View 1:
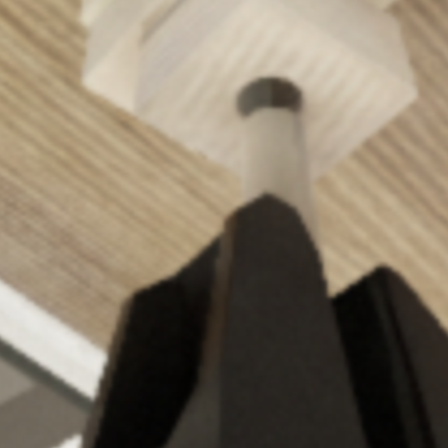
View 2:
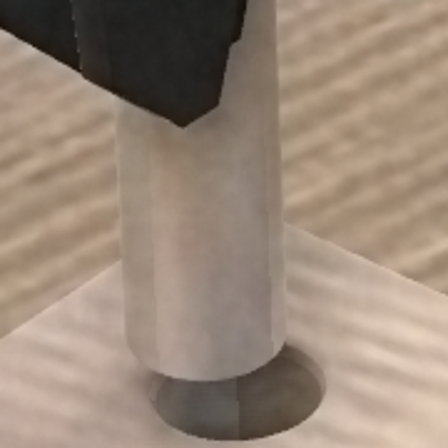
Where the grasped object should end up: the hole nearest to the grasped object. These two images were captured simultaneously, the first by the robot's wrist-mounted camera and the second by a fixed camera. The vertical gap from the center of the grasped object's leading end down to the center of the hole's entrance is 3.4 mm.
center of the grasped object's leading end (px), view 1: (272, 130)
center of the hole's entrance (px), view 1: (270, 104)
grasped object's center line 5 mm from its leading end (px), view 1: (274, 157)
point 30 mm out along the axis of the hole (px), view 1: (286, 293)
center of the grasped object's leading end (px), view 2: (206, 337)
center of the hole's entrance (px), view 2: (237, 386)
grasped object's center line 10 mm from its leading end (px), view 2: (200, 191)
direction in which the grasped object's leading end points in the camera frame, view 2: [0.03, 0.83, 0.55]
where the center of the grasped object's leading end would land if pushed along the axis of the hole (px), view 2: (210, 386)
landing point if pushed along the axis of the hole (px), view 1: (270, 112)

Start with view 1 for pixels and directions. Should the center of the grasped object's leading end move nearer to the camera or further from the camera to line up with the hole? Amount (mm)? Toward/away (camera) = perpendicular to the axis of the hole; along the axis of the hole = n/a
1.6 mm nearer

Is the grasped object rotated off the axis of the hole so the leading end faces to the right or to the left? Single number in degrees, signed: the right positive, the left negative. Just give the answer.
-1

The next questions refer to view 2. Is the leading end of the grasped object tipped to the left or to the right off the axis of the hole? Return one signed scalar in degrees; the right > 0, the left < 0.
-1
